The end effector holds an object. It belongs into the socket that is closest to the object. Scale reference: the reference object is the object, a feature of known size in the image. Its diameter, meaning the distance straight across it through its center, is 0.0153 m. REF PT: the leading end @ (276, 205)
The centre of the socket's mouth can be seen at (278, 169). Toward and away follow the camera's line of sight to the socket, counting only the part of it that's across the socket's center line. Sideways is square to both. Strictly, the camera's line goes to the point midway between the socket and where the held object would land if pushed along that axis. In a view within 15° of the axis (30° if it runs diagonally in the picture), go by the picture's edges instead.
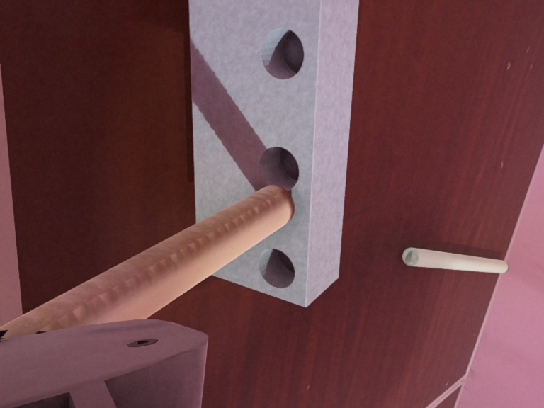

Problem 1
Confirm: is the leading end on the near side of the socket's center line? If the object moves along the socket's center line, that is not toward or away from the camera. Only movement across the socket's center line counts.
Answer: No
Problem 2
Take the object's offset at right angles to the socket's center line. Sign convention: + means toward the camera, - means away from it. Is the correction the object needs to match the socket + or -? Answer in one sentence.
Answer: The correction is +.
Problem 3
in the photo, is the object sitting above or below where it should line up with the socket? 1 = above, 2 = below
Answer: 2
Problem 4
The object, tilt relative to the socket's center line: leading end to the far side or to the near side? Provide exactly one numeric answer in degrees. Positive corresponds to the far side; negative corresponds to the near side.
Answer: 1.9
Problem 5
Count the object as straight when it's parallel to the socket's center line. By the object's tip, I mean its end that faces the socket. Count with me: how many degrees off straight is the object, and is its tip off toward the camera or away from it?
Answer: 1.9 degrees, away from the camera.
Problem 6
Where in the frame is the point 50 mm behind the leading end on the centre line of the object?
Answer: (190, 256)
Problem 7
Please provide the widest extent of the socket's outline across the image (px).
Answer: 46 px
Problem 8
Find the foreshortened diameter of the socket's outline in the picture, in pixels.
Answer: 38 px
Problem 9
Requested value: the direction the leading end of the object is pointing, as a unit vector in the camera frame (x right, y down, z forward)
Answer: [0.50, -0.30, 0.81]
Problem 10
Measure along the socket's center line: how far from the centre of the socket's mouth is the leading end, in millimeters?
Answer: 5 mm
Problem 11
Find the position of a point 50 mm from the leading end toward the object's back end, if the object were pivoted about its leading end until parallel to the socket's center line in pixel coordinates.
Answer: (185, 256)
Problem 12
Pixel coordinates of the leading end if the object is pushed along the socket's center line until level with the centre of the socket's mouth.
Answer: (282, 201)
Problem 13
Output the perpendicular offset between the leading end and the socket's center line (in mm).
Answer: 12 mm
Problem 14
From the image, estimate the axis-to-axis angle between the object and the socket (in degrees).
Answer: 2.0 degrees
